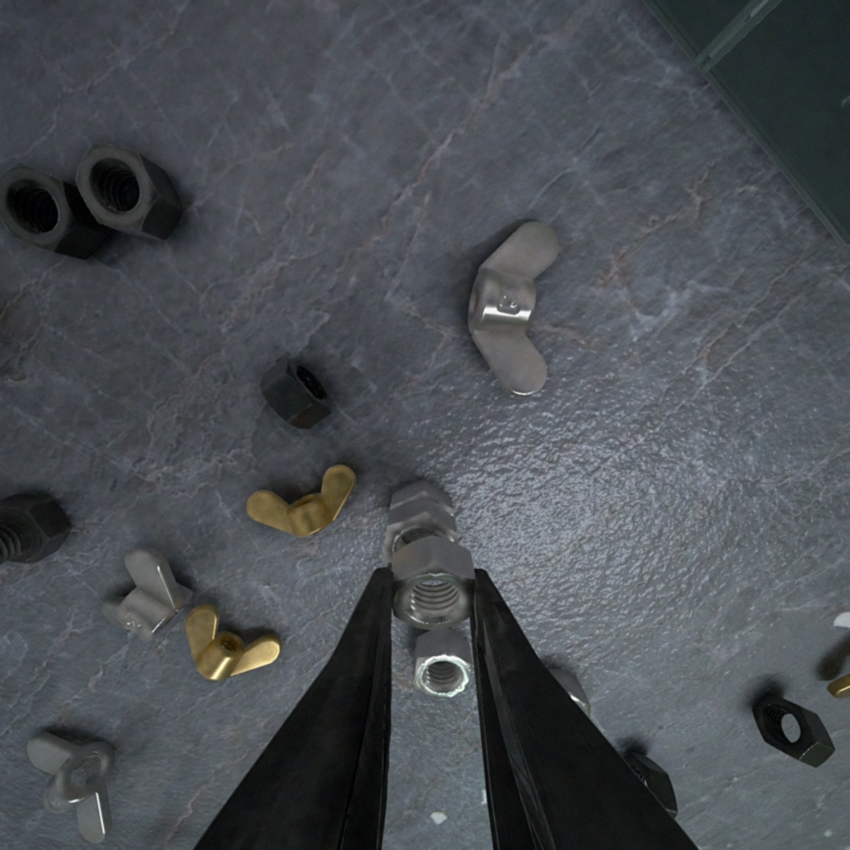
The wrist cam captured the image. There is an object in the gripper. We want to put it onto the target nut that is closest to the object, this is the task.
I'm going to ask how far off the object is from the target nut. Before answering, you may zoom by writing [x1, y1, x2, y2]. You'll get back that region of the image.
[330, 490, 500, 660]
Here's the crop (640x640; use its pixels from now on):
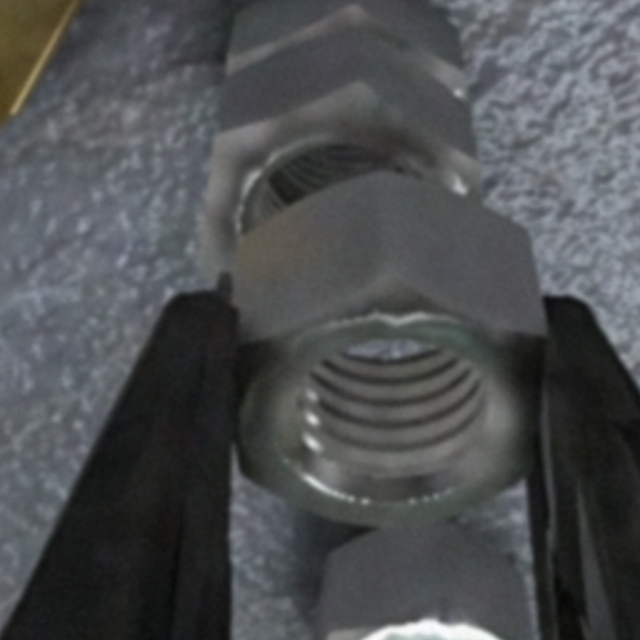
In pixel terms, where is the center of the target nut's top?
(337, 227)
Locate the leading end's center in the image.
(385, 284)
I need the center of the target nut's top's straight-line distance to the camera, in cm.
11.6 cm
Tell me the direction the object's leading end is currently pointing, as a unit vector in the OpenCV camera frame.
[-0.01, -0.41, 0.91]
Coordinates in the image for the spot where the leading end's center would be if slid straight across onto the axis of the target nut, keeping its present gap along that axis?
(337, 266)
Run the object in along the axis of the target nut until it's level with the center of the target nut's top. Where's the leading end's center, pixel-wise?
(382, 244)
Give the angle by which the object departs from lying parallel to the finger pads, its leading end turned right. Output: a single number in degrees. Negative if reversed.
0
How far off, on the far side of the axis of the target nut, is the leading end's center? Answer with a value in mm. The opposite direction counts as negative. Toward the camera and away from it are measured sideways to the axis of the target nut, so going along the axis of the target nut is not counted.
2
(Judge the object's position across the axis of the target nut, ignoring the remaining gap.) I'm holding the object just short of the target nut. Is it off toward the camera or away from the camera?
It's off away from the camera.
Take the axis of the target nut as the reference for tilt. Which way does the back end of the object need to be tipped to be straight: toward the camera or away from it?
The back end needs to be tipped toward the camera.
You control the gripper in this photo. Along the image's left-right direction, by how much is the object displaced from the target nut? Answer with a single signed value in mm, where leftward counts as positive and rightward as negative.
-4 mm
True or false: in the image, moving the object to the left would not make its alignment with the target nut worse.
True
